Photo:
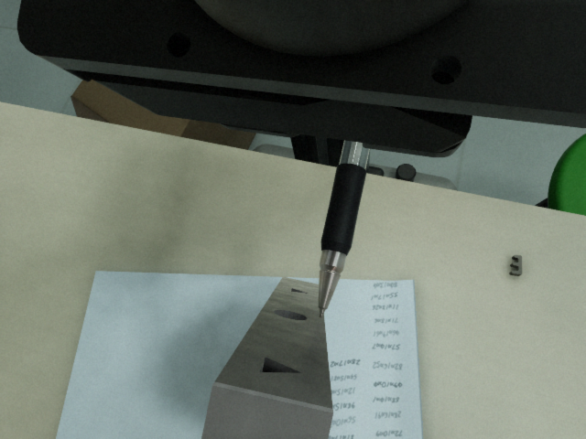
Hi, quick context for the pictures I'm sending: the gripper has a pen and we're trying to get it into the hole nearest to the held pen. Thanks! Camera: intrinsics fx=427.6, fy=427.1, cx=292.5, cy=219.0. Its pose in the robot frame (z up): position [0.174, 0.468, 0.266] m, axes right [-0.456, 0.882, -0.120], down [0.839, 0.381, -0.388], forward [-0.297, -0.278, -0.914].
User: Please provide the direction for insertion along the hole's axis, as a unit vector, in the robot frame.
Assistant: [0.92, 0.20, -0.35]
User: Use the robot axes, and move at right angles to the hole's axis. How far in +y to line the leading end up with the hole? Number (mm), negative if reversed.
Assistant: -9.6
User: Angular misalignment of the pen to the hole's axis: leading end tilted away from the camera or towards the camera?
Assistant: towards
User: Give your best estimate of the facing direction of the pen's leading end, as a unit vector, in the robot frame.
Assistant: [0.96, 0.23, -0.13]
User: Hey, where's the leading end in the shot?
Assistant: (320, 317)
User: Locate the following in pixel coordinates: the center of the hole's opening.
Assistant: (290, 314)
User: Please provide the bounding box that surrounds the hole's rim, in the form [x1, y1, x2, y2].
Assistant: [273, 310, 307, 320]
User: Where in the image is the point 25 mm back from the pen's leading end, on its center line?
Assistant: (335, 244)
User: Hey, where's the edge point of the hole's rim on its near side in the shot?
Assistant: (289, 318)
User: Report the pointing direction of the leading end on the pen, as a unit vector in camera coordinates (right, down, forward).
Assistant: [-0.22, 0.95, -0.23]
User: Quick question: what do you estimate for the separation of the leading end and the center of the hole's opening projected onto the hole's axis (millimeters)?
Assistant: 1.4
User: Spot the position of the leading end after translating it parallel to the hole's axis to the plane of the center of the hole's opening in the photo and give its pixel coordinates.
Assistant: (319, 322)
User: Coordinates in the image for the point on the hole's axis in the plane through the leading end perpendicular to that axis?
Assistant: (291, 310)
